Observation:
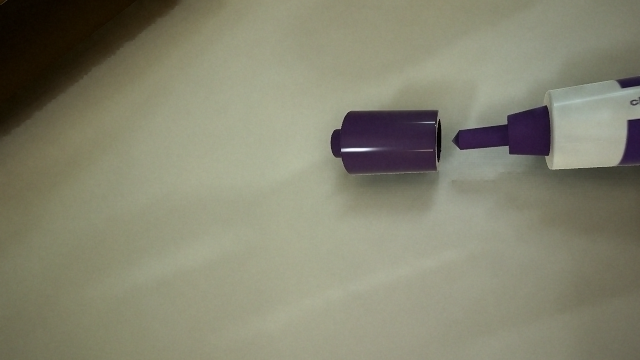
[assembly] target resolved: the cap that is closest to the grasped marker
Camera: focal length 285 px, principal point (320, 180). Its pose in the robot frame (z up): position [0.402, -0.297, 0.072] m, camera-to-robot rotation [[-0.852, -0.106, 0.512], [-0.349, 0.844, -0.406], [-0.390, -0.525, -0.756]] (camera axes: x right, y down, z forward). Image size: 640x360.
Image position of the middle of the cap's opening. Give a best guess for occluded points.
(439, 140)
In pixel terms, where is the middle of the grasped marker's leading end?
(451, 141)
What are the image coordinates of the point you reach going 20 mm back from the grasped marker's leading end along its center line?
(552, 130)
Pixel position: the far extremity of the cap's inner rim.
(441, 140)
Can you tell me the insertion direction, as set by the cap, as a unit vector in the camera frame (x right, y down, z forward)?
[-0.88, -0.03, 0.47]
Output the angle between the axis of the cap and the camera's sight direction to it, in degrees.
85
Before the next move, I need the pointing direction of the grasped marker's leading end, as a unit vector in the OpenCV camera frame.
[-0.84, 0.04, 0.54]
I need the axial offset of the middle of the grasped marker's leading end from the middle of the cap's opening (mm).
2.9
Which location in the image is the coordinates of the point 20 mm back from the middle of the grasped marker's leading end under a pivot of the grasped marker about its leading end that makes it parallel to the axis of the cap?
(551, 138)
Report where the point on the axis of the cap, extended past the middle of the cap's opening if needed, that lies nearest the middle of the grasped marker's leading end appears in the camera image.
(451, 140)
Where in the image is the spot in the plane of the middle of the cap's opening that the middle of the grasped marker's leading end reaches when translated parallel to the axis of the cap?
(438, 141)
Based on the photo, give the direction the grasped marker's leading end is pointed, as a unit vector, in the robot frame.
[0.99, 0.11, -0.11]
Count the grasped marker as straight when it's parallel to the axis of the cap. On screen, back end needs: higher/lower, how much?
Lower, 5°
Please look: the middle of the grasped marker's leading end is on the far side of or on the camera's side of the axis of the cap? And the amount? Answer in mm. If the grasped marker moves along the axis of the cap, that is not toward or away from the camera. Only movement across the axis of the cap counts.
Hard to tell from this view: probably between 9.0 mm to the camera's side and 2.0 mm to the far side. A closer look or another angle would help.
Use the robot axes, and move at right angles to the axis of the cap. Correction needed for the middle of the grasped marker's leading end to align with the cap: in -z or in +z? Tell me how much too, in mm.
0.2 mm -z
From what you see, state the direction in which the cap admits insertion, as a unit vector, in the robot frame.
[1.00, 0.09, 0.01]
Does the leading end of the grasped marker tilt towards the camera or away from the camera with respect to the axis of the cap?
away
